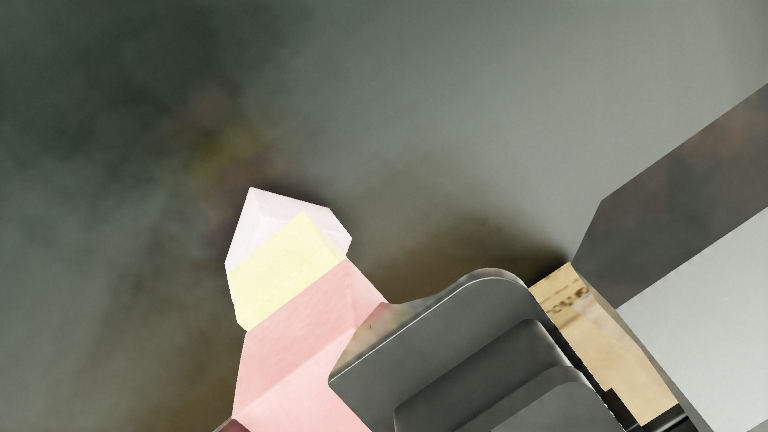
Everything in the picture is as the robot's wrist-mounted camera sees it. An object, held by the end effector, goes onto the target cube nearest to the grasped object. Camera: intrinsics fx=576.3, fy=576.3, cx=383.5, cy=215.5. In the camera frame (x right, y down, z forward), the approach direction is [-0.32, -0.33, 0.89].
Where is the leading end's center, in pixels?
(337, 337)

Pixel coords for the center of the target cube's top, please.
(316, 319)

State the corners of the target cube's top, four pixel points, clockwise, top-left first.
(235, 322), (326, 246), (391, 317), (308, 388)

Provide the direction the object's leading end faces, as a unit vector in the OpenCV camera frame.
[-0.12, -0.36, 0.92]

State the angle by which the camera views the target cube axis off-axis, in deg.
32.4°

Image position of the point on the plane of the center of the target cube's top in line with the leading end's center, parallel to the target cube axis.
(321, 304)

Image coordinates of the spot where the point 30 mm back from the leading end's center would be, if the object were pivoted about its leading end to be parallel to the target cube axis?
(370, 404)

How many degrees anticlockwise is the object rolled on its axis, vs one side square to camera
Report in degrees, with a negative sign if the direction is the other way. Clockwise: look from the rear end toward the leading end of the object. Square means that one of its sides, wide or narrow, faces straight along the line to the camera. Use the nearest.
34.6

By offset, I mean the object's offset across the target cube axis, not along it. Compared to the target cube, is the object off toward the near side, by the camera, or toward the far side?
Toward the near side, 4 mm.

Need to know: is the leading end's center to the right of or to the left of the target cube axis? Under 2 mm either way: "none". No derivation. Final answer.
right

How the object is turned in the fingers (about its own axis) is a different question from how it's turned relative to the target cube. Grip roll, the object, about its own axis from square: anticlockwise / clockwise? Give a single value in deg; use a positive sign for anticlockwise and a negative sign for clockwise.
0.5
